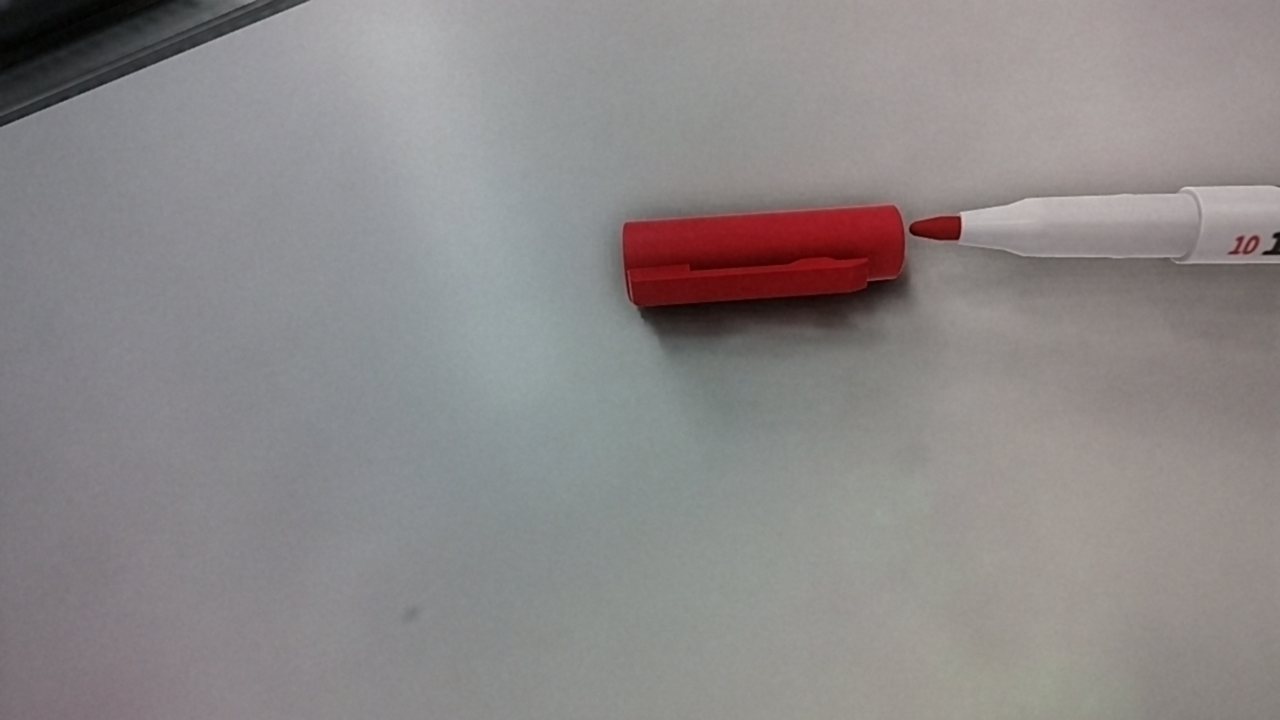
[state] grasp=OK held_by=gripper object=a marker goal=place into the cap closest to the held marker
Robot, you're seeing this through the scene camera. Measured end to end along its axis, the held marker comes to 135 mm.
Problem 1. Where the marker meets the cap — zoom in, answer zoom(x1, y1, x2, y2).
zoom(860, 130, 1140, 410)
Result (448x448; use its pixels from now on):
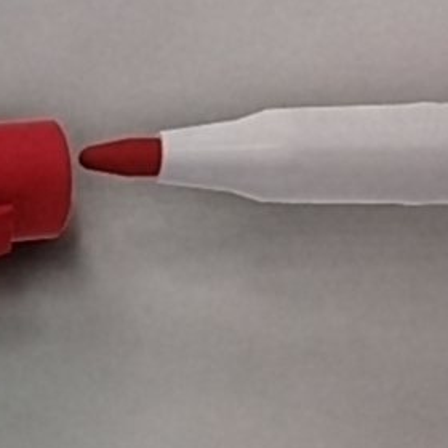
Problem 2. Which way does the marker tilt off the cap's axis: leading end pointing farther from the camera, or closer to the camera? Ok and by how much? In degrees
farther, 6°
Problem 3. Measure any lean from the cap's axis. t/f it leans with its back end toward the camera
true
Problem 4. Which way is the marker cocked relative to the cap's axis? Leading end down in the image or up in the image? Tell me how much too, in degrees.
up, 4°
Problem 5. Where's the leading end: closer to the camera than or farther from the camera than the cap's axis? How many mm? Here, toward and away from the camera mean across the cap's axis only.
closer, 4 mm
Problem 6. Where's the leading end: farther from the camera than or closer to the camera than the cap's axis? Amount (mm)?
closer, 4 mm
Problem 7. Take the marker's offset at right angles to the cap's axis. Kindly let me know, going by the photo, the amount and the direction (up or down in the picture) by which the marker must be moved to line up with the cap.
Down, 2 mm
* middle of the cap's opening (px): x=54, y=178
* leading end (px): x=78, y=158
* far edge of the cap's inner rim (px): x=40, y=178
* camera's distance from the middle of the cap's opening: 12.0 cm
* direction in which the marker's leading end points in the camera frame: [-0.99, -0.01, 0.15]
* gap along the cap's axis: 1 mm
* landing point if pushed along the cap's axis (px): x=68, y=158
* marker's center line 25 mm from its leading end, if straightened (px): x=368, y=134
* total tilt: 8°
